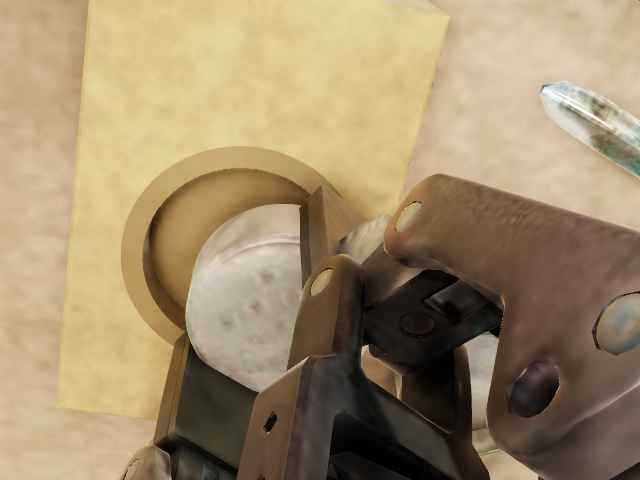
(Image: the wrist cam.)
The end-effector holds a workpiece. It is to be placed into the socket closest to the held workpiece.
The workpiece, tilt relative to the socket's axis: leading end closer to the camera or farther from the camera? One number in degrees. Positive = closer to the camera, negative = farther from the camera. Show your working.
If it were straight, the workpiece would be seen about 28° from end-on
It's seen about 32° from end-on
Its back end leans 32 - 28 = 4° farther from the camera, so its leading end points closer to the camera
Answer: +4
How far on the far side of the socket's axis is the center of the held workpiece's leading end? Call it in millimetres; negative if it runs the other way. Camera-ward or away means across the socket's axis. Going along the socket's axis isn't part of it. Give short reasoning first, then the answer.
Leading end at [281, 282], socket at [241, 262]
Gap along the axis ≈ 4.6 mm
Pushed straight in, it lands at [281, 273]
Its miss has a component of 9.0 px farther from the camera
Scale that way ≈ 3.84 px/mm
Offset = 9.0 / 3.84 = 2.3 mm
Answer: +2.3
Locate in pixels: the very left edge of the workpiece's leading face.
[190, 279]
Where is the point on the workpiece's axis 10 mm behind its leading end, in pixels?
[281, 307]
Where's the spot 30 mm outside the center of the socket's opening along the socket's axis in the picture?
[235, 331]
